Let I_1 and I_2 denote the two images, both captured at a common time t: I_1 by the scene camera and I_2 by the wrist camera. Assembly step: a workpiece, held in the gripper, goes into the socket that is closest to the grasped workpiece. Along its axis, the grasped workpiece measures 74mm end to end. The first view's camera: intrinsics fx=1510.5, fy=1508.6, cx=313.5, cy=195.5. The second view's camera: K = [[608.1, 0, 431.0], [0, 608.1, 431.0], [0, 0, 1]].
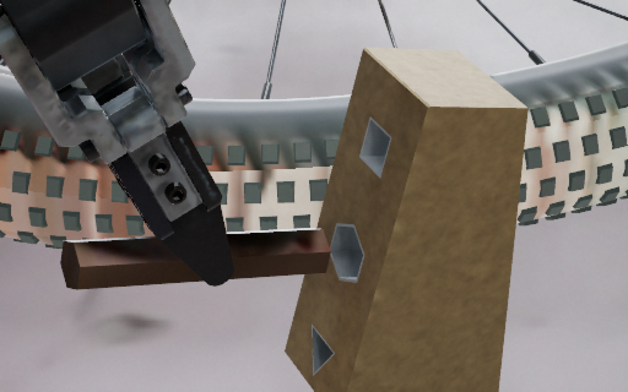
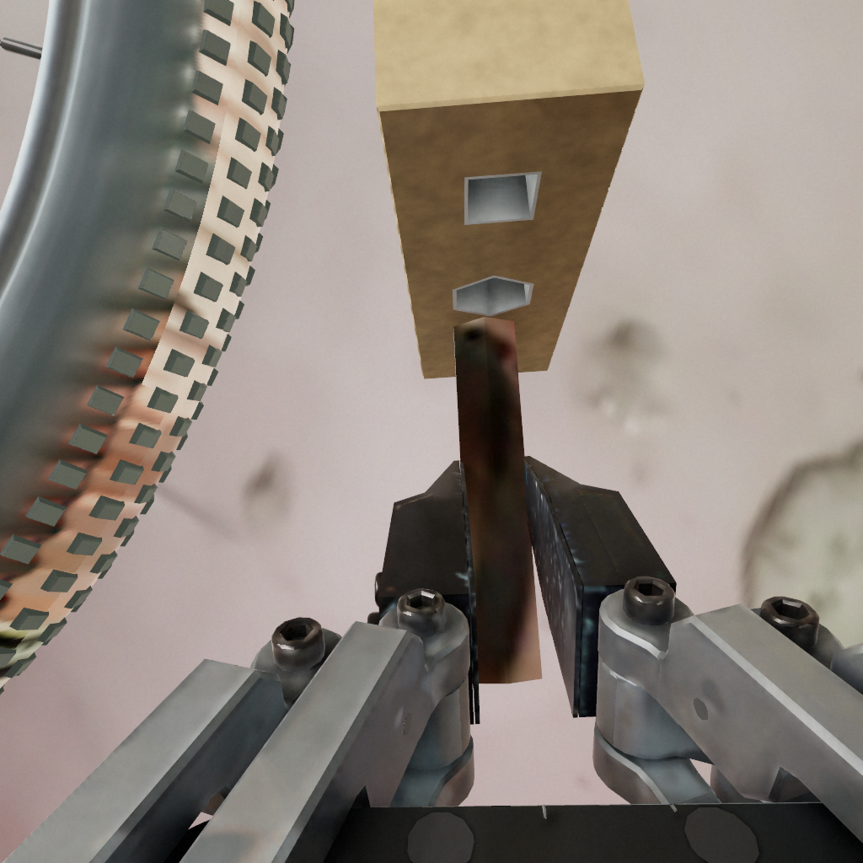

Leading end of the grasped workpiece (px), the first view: [317, 250]
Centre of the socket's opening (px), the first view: [346, 252]
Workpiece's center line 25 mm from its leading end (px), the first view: [239, 256]
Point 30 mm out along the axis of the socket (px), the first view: [253, 256]
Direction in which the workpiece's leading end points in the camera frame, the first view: [0.87, -0.05, 0.48]
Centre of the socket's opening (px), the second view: [492, 297]
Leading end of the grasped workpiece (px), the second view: [483, 330]
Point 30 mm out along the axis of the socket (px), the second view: [503, 420]
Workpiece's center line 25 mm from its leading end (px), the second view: [493, 436]
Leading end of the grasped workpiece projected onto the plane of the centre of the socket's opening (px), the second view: [480, 299]
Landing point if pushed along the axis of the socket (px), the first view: [342, 249]
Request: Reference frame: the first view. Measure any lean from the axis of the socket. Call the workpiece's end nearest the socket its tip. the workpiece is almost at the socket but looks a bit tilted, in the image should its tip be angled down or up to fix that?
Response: its tip should be angled down.
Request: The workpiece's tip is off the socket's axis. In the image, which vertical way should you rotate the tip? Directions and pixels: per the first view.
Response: Down
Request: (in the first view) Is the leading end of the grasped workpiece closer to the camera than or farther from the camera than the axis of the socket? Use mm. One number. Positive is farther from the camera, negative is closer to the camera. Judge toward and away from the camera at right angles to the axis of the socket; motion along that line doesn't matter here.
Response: 2.5
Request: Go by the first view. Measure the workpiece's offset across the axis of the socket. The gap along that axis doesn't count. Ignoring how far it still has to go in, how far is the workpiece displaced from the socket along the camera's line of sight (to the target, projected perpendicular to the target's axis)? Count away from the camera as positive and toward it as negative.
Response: +2.5 mm
